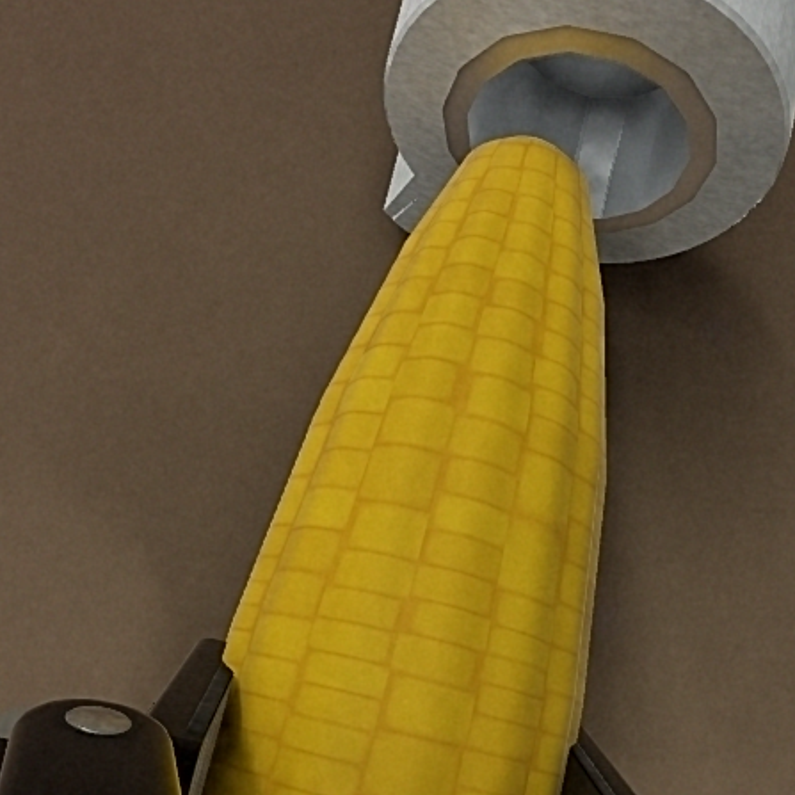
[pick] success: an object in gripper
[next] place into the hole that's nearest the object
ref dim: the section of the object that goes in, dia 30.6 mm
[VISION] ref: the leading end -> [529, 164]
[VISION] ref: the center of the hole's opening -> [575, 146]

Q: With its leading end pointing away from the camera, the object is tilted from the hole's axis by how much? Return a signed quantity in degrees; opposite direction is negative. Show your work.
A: Leading end at [529, 164]
50 mm back along its center line: [450, 488]
If it were straight, that would be at [450, 491]
The difference has a component of 2.7 px nearer to the camera
At about 1.99 px/mm, that's 2.7 / 1.99 = 1.4 mm
Its back end leans asin(1.4 / 50) = 2° that way, so its leading end points further from the camera
So: 2
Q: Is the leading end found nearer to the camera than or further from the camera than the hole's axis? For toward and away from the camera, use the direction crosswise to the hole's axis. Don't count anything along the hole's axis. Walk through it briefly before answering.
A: Leading end at [529, 164], hole at [575, 146]
Gap along the axis ≈ 3.6 mm
Pushed straight in, it lands at [535, 141]
Its miss has a component of 4.6 px further from the camera
Scale that way ≈ 4.98 px/mm
Offset = 4.6 / 4.98 = 0.9 mm
So: further
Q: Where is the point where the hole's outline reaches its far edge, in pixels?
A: [556, 215]
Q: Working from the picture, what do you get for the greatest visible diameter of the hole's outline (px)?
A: 223
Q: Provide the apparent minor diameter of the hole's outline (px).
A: 163
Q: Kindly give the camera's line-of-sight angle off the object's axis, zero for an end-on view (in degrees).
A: 52
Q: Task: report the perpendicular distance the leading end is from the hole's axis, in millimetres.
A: 5.9
